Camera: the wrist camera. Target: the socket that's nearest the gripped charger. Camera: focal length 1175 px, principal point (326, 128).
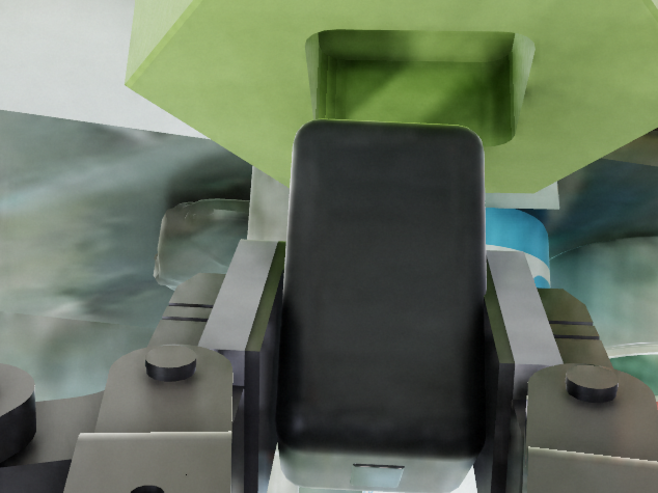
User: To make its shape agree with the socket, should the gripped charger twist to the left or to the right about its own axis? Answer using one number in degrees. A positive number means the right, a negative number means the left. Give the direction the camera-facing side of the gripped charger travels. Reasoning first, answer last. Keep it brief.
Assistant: Across its leading end, its midline runs from (300, 157) to (468, 165)
Matched to the socket, that would run from (300, 159) to (468, 163)
So it's rolled about 3° to the right
=> -3
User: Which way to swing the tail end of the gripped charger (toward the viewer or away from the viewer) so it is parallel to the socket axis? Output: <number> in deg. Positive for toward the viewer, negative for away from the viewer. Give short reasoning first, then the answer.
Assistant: If it were straight, the gripped charger would be seen about 66° from end-on
It's seen about 64° from end-on
Its tail end leans 66 - 64 = 2° toward the viewer, so its leading end points away from the viewer
=> -2
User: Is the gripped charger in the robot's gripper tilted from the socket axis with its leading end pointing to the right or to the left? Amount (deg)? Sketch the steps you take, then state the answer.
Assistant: Leading end at (384, 161)
30 mm back along its center line: (378, 379)
If it were straight, that would be at (379, 380)
The difference has a component of 0.9 px to the left
At about 8.04 px/mm, that's 0.9 / 8.04 = 0.1 mm
Its tail end leans asin(0.1 / 30) = 0° that way
=> 0°
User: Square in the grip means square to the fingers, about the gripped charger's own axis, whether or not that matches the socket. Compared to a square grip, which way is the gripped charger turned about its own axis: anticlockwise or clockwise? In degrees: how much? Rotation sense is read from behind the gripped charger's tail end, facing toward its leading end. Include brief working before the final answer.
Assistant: Across its leading end, its midline runs from (300, 157) to (468, 165)
Square in the fingers, that would run from (300, 158) to (468, 163)
So it's rolled about 2° clockwise
=> clockwise, 2°
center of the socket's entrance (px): (416, 93)
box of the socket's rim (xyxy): [302, 28, 539, 147]
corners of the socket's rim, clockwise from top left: (302, 28), (539, 32), (511, 147), (316, 143)
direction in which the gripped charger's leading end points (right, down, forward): [0.05, -0.89, 0.46]
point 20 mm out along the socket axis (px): (415, 227)
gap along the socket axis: 10.5 mm
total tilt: 1°
